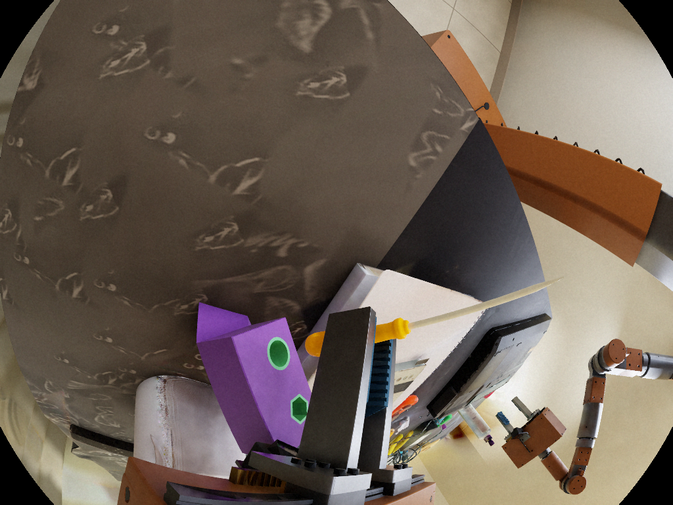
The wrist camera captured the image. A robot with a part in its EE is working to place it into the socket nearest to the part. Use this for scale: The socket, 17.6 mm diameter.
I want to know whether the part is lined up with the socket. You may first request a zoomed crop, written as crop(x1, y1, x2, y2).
crop(230, 290, 340, 400)
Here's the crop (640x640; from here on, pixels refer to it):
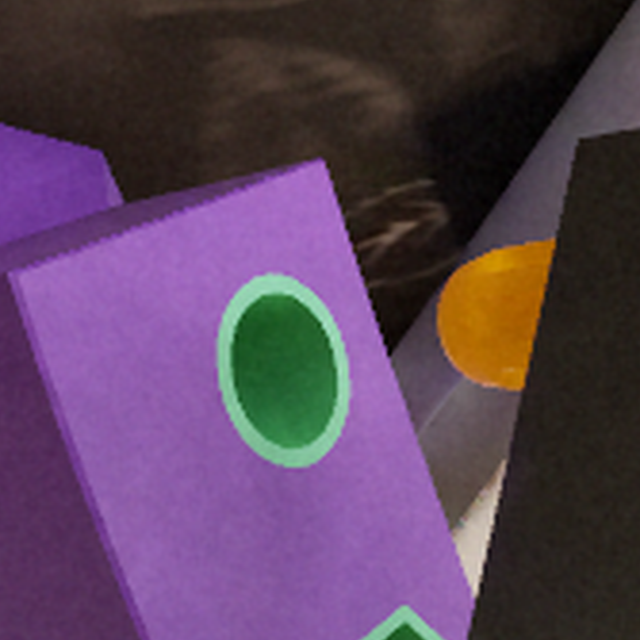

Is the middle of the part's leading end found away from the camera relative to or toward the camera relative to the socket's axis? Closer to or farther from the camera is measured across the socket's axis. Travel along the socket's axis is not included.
toward

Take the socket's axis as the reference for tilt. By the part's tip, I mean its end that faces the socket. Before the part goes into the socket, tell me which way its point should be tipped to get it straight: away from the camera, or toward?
Toward

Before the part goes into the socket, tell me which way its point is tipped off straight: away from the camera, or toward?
Away

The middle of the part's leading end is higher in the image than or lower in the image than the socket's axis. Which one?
higher
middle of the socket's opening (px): (286, 370)
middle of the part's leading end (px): (461, 327)
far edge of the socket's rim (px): (336, 363)
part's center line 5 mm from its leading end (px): (502, 320)
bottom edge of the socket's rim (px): (300, 448)
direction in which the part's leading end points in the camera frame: [-0.83, 0.32, 0.46]
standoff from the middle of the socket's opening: 27.0 mm
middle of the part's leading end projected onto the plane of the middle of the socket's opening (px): (258, 358)
